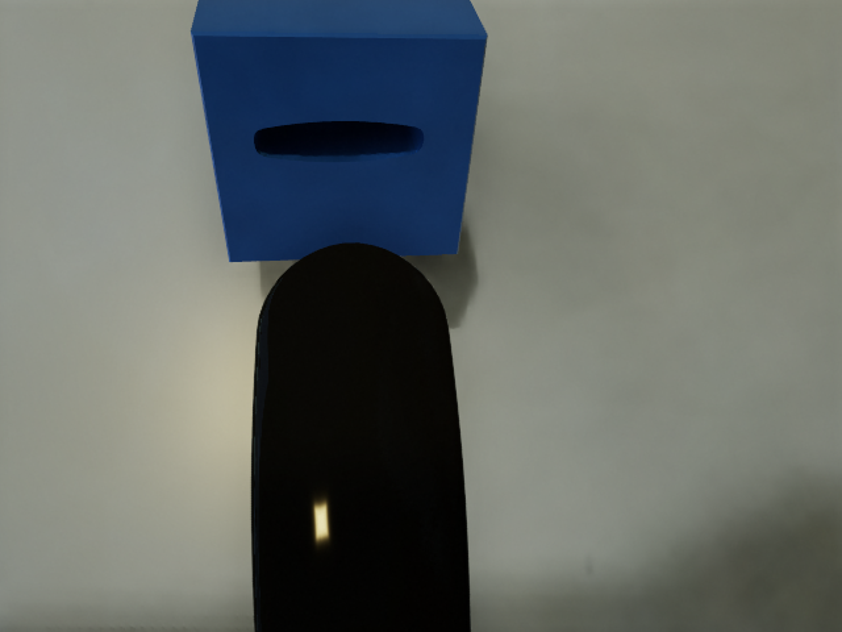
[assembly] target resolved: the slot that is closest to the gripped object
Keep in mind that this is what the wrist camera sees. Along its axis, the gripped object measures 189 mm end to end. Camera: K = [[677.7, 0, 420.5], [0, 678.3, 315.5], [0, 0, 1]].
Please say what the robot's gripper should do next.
Swing the gripped object's back end 4° right and 22° toward the camera, pivoting on its leading end. Then slide it straight in.
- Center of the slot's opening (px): [340, 142]
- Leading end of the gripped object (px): [352, 247]
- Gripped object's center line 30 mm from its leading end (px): [359, 539]
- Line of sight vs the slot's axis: 30°
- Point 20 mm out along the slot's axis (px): [350, 236]
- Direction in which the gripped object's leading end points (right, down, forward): [-0.06, -0.92, 0.40]
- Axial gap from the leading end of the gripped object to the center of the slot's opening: 21.9 mm
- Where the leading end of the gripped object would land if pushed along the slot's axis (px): [341, 141]
